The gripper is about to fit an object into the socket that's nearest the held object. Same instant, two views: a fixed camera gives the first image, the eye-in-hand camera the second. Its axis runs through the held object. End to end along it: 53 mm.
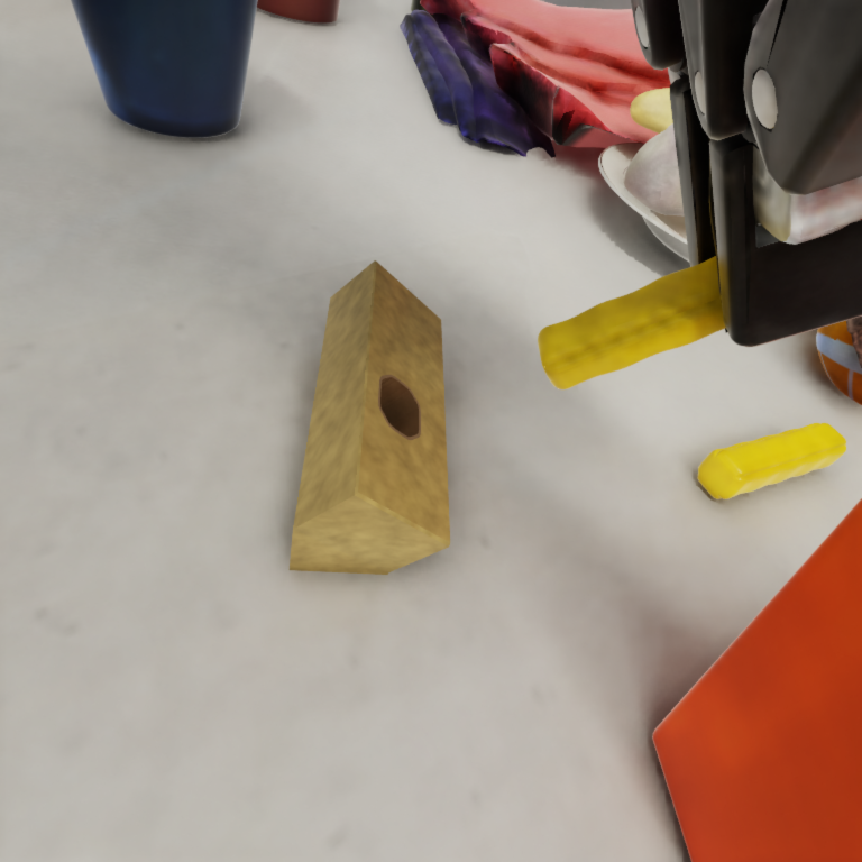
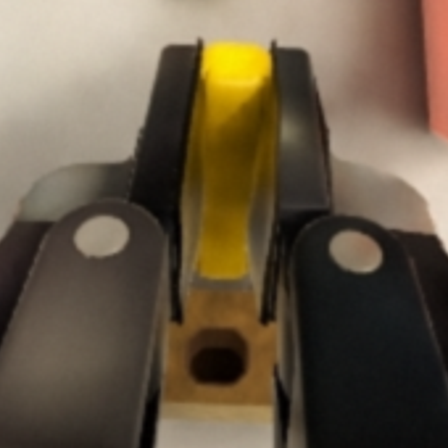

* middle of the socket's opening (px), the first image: (400, 406)
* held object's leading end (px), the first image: (544, 362)
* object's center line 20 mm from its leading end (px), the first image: (647, 321)
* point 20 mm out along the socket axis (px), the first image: (474, 360)
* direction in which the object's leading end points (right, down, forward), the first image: [-0.86, 0.33, 0.39]
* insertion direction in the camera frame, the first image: [-0.75, 0.43, 0.50]
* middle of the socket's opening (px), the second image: (217, 355)
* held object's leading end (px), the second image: (222, 260)
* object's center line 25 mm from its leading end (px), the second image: (227, 179)
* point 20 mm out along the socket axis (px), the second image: (219, 327)
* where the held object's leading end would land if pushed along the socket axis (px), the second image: (219, 311)
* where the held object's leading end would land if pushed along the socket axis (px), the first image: (431, 428)
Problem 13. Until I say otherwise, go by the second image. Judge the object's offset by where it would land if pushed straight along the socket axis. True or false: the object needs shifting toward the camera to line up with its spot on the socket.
True
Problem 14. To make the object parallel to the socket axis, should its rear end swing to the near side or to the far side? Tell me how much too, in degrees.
11 deg to the near side
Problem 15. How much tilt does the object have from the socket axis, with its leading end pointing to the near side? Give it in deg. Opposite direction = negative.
11
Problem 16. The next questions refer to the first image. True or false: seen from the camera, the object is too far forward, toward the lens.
False
